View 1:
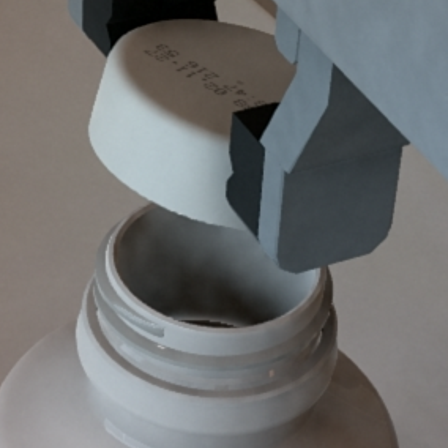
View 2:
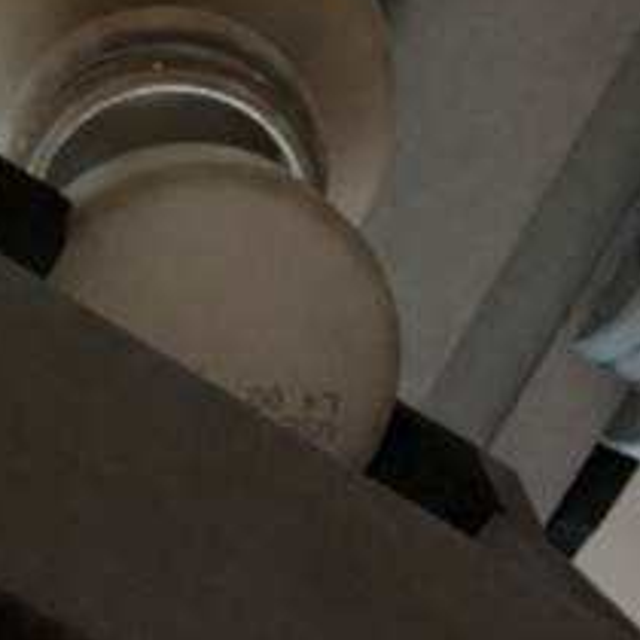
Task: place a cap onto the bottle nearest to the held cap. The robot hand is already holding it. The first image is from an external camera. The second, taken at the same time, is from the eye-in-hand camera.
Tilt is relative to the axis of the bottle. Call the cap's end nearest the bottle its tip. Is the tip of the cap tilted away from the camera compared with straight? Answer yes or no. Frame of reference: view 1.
no
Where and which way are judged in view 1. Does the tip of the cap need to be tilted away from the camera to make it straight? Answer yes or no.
yes
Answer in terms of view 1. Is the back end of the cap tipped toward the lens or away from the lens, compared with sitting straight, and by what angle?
Away from the lens, 9°
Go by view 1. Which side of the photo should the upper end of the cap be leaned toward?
The left.
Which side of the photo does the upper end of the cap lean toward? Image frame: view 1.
The right.
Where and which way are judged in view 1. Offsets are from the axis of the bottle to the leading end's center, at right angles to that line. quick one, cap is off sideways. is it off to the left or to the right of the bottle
to the left
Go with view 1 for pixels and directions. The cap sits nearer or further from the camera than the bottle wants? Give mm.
Nearer, 3.7 mm.
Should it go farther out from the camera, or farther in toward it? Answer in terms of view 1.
Farther out from the camera, 3.7 mm.
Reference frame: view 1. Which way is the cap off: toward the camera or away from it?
Toward the camera, 3.7 mm.
